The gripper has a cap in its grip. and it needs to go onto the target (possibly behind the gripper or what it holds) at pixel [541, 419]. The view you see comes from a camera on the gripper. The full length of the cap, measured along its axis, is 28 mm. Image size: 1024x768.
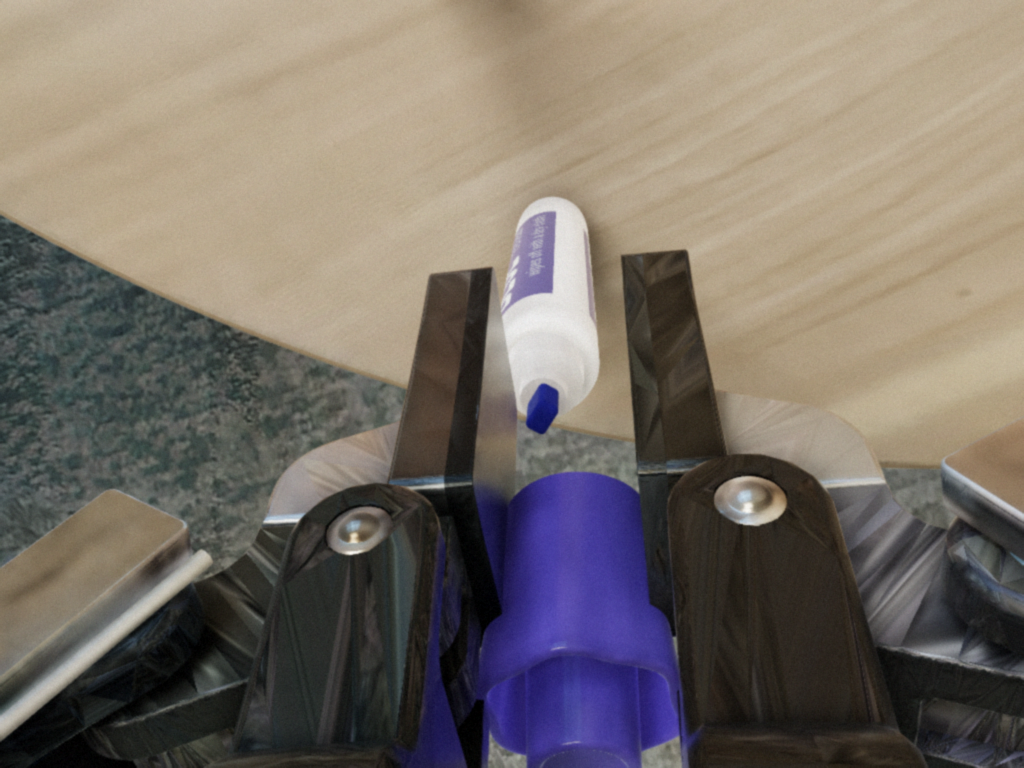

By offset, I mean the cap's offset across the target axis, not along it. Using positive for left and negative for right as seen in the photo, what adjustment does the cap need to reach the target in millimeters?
+4 mm
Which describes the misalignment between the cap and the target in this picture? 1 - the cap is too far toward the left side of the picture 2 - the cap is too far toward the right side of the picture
2
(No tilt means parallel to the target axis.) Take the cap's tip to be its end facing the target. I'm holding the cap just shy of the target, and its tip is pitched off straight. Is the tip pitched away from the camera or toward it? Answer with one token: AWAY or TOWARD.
TOWARD
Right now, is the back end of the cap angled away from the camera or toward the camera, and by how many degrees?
Away from the camera, 18 degrees
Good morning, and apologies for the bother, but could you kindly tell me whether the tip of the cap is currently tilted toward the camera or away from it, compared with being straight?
Toward
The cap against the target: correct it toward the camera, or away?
away
